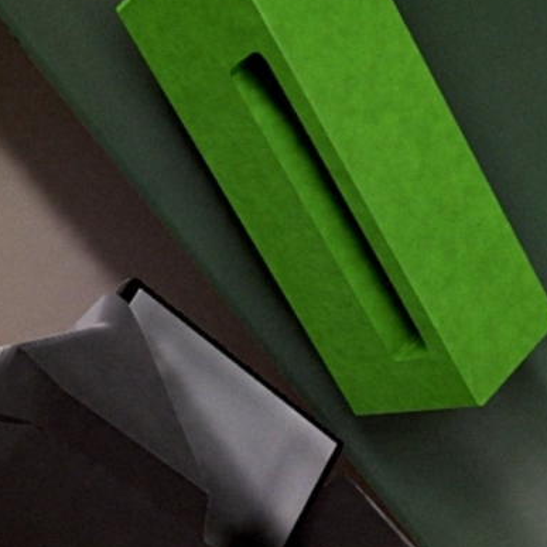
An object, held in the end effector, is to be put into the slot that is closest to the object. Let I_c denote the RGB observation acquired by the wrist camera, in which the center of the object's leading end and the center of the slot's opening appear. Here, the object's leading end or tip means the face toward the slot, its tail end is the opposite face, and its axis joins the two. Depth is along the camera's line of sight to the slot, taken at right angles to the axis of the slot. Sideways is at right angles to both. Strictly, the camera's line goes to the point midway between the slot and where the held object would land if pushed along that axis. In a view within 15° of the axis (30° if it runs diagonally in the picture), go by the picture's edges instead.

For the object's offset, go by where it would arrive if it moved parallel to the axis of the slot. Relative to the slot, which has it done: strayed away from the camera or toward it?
away

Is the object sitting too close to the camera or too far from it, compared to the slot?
Too far

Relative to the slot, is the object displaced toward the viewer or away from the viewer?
Away from the viewer

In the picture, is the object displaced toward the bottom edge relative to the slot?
Yes

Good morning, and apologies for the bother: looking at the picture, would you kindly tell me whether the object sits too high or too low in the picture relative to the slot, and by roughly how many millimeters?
Too low, by 9.8 mm

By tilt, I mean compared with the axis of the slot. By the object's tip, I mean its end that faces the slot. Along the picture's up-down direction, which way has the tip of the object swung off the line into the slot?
Upward

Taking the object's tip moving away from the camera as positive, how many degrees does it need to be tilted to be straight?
10°
